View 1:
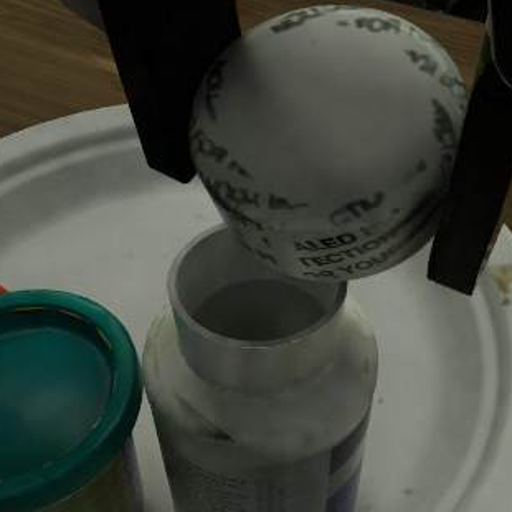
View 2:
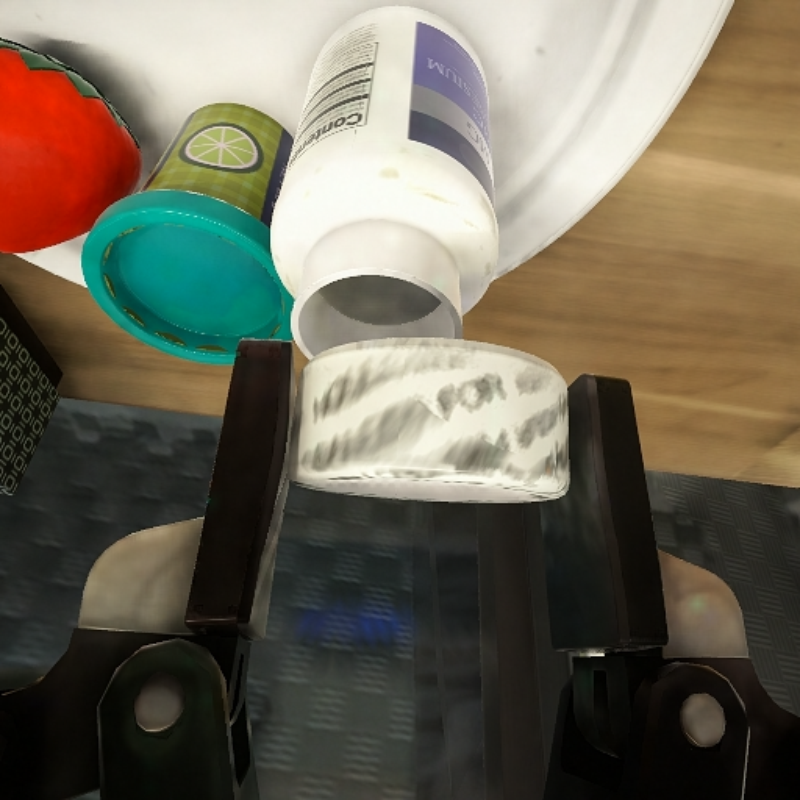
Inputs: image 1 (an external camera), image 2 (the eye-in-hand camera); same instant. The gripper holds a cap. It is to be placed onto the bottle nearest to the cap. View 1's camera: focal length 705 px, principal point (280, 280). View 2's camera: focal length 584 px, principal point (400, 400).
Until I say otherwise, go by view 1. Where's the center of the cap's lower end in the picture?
(335, 175)

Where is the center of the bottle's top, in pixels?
(257, 276)

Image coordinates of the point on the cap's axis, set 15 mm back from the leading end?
(327, 119)

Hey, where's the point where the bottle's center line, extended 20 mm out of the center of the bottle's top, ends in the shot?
(254, 185)

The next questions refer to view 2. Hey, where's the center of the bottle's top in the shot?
(376, 334)

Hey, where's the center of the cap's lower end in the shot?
(432, 377)

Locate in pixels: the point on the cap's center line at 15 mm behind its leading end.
(427, 478)

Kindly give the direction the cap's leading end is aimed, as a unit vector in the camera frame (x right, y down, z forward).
[0.06, -0.97, 0.24]

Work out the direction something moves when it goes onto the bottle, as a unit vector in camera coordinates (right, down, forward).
[0.05, -0.81, 0.58]

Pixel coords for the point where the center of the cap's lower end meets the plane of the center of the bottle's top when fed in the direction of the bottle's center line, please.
(434, 296)

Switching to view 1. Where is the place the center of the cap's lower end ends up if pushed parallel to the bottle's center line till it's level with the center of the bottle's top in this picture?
(330, 251)

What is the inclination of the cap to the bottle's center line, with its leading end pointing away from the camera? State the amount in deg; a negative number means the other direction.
20

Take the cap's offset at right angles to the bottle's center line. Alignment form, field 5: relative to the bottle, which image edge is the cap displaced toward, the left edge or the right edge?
Right edge

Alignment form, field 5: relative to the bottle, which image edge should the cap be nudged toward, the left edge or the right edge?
Left edge

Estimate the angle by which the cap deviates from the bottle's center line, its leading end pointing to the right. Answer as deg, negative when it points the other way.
8

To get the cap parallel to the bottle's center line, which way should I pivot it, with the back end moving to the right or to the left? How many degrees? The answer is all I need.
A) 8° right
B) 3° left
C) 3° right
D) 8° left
A

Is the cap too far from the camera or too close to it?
Too far from the camera, by 6 mm.

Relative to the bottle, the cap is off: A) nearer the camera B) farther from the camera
B

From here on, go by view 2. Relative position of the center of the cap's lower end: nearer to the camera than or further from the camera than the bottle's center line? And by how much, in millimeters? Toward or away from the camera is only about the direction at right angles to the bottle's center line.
Nearer, 10 mm
